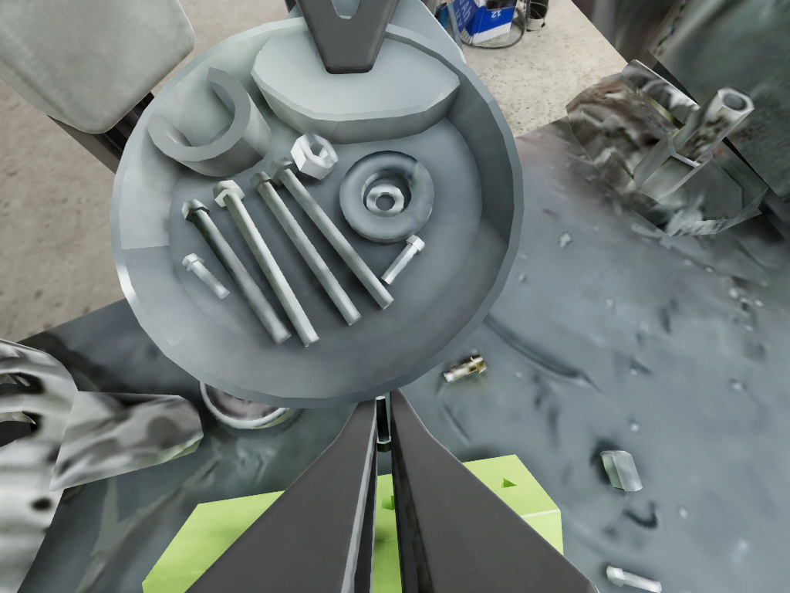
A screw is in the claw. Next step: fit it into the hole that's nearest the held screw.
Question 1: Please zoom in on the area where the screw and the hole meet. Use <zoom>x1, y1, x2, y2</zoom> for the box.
<zoom>280, 360, 470, 550</zoom>
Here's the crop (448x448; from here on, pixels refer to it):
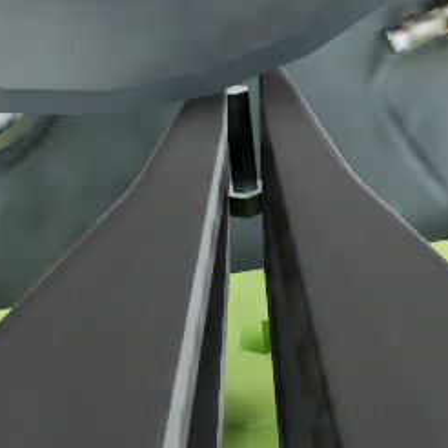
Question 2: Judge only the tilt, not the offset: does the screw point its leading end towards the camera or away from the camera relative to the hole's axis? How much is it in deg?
Towards, 5.3°
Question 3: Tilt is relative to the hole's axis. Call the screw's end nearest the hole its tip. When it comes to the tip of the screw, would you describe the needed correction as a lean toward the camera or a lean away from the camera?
Away
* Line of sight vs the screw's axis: 66.0°
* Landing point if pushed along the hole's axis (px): [262, 340]
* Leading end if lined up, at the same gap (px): [248, 206]
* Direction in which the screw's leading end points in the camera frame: [0.10, 0.99, 0.00]
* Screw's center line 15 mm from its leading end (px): [236, 101]
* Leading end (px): [247, 209]
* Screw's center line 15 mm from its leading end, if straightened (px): [235, 104]
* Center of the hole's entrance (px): [263, 336]
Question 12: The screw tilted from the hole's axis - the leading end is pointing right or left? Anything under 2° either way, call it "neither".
neither
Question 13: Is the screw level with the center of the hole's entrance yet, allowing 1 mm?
No
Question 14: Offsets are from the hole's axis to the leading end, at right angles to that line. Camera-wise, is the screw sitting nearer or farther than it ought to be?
nearer
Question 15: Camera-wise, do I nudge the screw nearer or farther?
farther
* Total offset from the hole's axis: 0.7 mm
